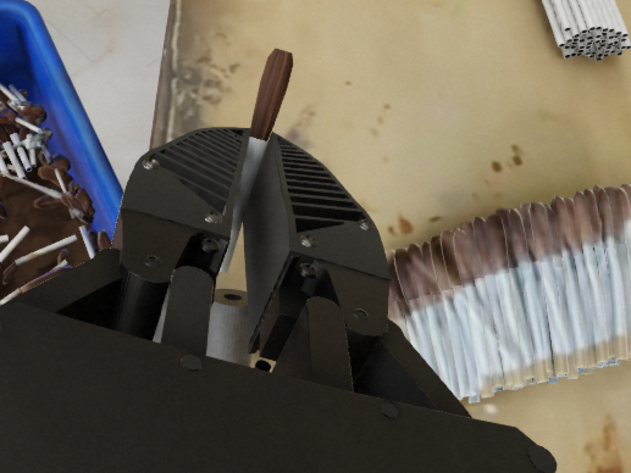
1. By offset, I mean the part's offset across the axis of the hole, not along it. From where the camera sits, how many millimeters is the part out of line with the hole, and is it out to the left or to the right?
4.7 mm, to the left

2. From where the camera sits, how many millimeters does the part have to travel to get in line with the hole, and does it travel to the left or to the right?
4.7 mm, to the right

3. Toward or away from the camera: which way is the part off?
Toward the camera

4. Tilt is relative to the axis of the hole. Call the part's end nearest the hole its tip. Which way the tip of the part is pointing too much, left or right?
It points too much to the left.

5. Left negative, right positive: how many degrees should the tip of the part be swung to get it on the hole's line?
8.8°
